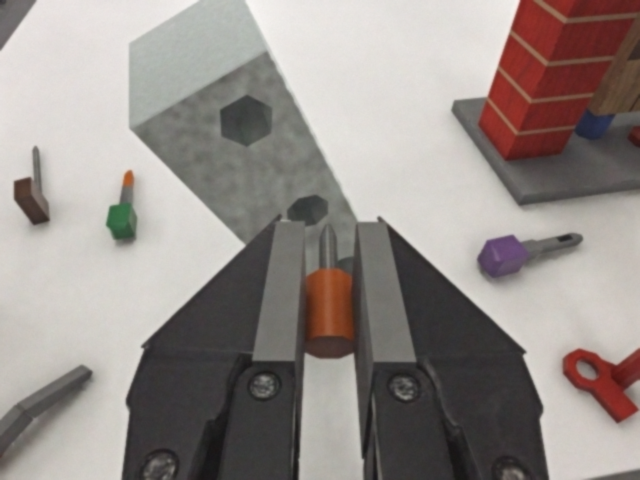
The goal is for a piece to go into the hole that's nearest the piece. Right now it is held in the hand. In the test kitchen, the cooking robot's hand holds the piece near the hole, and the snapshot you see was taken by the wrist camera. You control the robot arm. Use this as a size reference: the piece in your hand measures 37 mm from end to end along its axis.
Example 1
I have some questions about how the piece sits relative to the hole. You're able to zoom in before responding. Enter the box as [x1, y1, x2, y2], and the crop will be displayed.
[250, 100, 520, 370]
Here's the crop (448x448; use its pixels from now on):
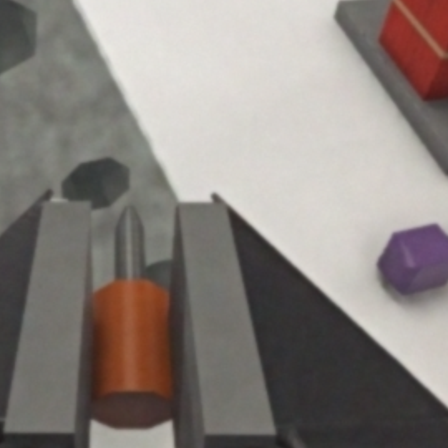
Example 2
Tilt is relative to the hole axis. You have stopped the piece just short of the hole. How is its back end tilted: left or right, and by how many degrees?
Left, 16°
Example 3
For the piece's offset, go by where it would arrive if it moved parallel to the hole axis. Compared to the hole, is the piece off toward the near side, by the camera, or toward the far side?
Toward the near side, 6.0 mm.
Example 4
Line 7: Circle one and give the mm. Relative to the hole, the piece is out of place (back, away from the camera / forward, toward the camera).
Forward, toward the camera, 6.0 mm
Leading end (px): (129, 207)
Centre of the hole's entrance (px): (96, 185)
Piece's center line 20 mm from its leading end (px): (130, 306)
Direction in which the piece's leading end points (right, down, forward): [0.00, -0.77, 0.64]
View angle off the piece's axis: 49°
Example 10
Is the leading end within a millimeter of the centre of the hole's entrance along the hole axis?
No
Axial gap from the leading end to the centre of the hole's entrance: 13.2 mm
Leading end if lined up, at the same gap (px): (116, 236)
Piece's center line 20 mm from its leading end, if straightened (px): (168, 300)
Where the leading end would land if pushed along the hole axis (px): (107, 156)
